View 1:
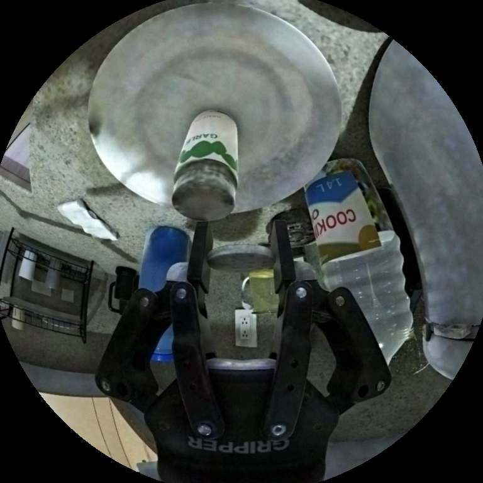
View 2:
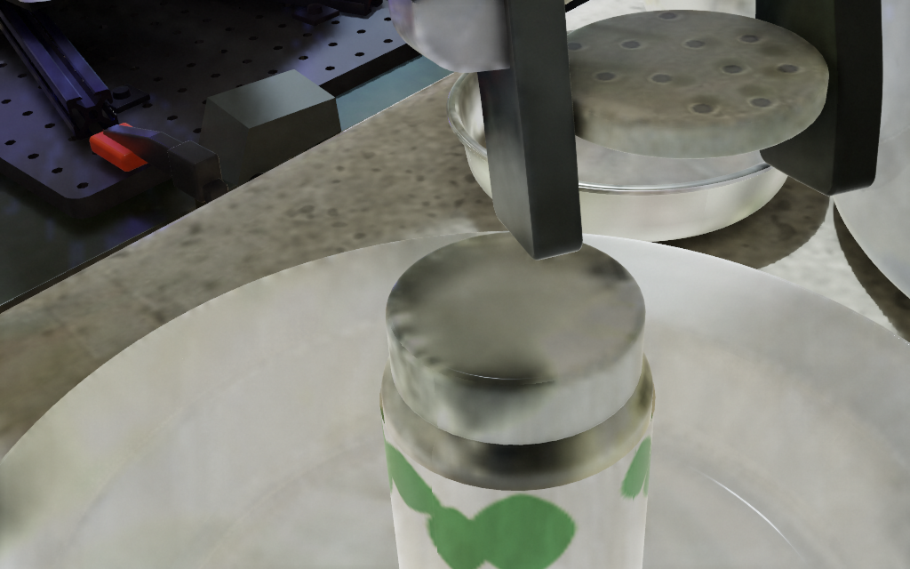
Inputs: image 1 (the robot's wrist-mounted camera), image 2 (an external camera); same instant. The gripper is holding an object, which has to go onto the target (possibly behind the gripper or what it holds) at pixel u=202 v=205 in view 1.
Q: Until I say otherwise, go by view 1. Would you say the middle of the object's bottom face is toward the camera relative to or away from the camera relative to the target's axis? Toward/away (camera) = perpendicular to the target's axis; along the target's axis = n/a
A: away
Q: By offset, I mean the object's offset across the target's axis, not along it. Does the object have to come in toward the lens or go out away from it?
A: in
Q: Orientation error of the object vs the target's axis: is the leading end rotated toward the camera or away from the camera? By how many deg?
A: 0.2° away
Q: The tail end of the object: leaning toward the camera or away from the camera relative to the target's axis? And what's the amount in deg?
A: 0.2° toward
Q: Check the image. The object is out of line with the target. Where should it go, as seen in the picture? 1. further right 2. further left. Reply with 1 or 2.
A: 2
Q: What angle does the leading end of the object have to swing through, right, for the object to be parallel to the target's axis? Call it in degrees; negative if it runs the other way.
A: -0.7
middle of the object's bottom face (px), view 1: x=241, y=256
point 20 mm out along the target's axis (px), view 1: x=200, y=233
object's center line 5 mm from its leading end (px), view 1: x=241, y=265
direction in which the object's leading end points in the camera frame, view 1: [-0.01, -0.91, 0.41]
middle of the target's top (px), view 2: x=514, y=298
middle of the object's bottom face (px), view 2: x=679, y=94
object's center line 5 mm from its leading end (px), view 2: x=681, y=60
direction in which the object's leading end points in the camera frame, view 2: [0.06, 0.81, 0.58]
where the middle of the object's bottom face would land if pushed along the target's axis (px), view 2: x=664, y=285
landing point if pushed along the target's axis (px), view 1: x=239, y=208
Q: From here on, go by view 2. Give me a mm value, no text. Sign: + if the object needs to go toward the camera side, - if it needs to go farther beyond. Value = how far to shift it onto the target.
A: 5
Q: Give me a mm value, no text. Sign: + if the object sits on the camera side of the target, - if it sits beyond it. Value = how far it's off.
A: -5
